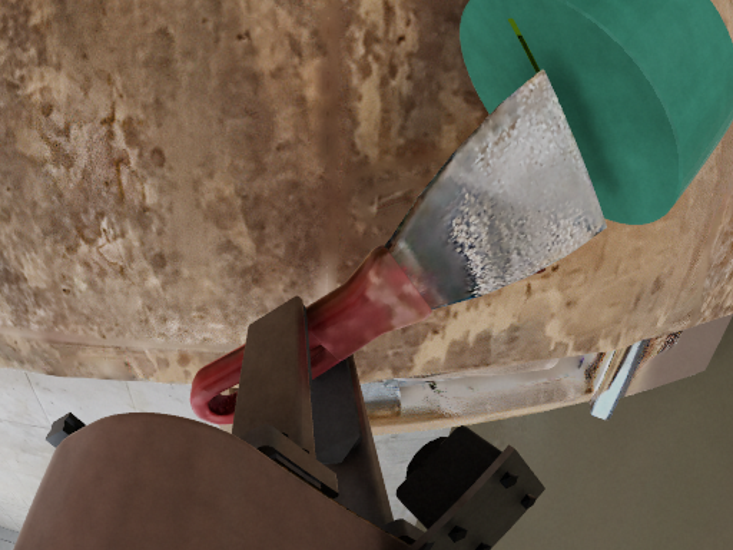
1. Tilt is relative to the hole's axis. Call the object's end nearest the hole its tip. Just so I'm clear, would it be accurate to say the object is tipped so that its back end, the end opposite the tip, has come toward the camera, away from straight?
No
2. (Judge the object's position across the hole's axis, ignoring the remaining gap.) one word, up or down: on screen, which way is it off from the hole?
down
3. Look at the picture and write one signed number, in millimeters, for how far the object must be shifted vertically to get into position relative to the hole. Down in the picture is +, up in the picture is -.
-18.8 mm
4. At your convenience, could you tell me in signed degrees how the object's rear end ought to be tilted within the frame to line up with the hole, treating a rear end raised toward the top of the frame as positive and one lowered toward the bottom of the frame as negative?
-7°
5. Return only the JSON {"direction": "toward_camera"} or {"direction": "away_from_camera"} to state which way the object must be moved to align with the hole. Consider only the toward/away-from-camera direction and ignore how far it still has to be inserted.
{"direction": "away_from_camera"}
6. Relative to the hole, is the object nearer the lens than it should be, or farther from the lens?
Nearer
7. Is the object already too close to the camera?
Yes
